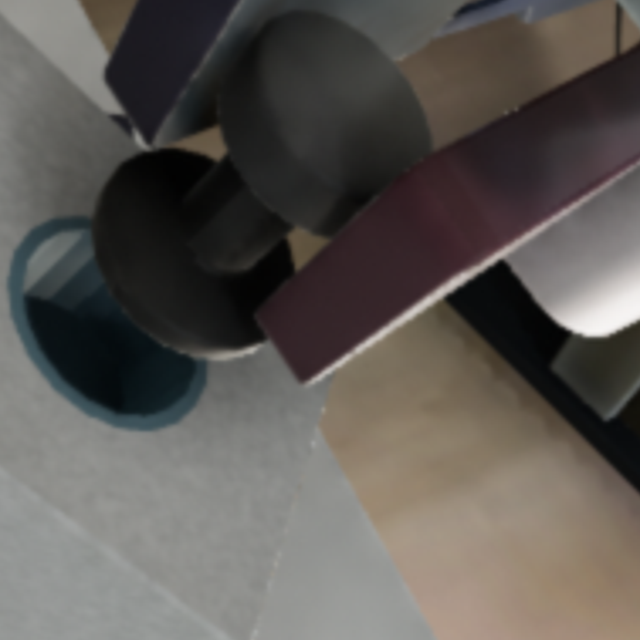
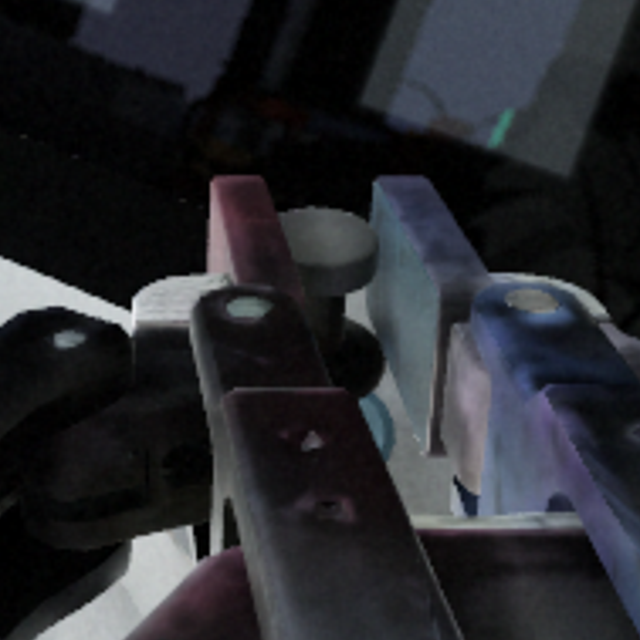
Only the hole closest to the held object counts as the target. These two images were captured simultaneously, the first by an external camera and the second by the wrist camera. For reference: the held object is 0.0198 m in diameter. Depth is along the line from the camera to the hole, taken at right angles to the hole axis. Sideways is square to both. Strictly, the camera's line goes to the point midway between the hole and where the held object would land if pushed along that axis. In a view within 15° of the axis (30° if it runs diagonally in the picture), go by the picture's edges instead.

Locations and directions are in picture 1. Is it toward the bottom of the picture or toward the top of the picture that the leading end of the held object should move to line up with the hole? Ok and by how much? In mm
0.1 mm up
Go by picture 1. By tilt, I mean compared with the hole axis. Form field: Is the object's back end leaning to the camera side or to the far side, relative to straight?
The back end leans 8° to the camera side.
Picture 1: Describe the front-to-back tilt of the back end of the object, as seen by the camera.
Leaning toward the camera
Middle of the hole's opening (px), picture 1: (115, 320)
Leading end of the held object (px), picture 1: (188, 261)
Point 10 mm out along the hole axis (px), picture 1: (176, 270)
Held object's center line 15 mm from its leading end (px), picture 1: (290, 162)
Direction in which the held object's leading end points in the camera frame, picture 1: [-0.47, 0.31, 0.82]
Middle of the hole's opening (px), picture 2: (312, 427)
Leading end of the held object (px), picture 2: (313, 366)
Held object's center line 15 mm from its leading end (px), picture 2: (317, 278)
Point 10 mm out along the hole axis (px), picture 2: (314, 379)
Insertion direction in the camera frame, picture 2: [0.05, 0.82, 0.57]
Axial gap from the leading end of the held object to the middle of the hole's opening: 12.1 mm
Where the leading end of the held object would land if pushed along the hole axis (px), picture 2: (311, 424)
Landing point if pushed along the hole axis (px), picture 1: (113, 323)
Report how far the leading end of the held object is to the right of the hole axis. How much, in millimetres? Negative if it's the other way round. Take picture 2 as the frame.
-0.3
